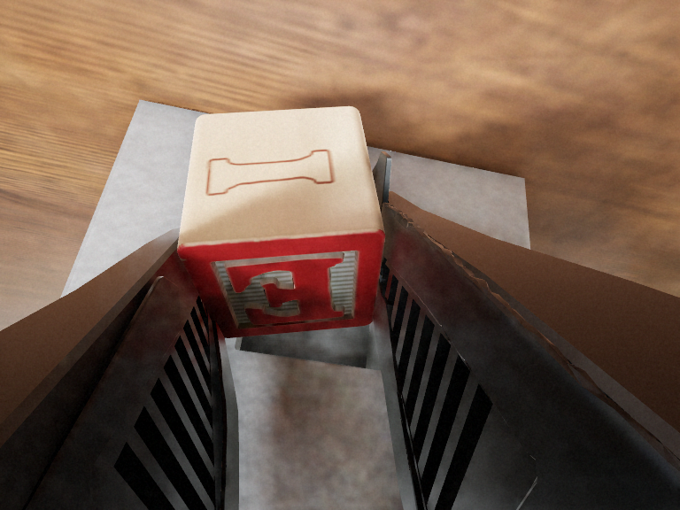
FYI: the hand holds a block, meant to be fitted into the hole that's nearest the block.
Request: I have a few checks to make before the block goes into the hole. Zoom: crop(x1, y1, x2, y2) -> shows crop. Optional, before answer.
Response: crop(80, 70, 470, 460)
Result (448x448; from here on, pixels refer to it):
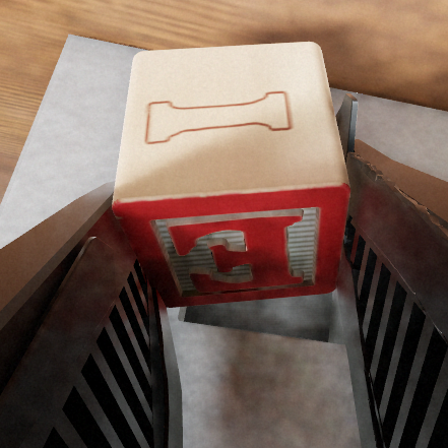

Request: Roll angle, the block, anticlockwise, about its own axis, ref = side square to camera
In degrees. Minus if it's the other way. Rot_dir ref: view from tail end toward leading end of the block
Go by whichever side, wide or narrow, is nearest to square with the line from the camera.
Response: -4

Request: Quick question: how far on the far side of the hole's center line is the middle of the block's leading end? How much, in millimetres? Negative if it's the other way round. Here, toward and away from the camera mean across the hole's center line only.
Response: +0.4

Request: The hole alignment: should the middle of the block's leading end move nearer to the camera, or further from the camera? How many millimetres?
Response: 0.4 mm nearer

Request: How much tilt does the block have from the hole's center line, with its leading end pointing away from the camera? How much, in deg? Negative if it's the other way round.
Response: -10

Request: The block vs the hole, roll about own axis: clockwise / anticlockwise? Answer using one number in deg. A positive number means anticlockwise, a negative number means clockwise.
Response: +11

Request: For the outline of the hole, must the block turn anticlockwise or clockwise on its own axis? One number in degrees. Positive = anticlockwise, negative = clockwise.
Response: -11

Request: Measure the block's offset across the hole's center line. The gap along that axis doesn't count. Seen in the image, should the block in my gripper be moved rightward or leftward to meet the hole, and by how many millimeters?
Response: Rightward, 6.7 mm
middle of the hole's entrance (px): (274, 252)
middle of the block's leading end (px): (245, 229)
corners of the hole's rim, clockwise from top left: (209, 169), (357, 195), (347, 345), (177, 320)
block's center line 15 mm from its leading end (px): (238, 178)
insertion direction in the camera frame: [-0.17, 0.40, 0.90]
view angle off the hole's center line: 21°
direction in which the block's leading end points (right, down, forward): [-0.01, 0.59, 0.81]
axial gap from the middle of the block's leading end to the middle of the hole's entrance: 6.3 mm
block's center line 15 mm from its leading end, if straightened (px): (253, 195)
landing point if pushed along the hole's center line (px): (243, 241)
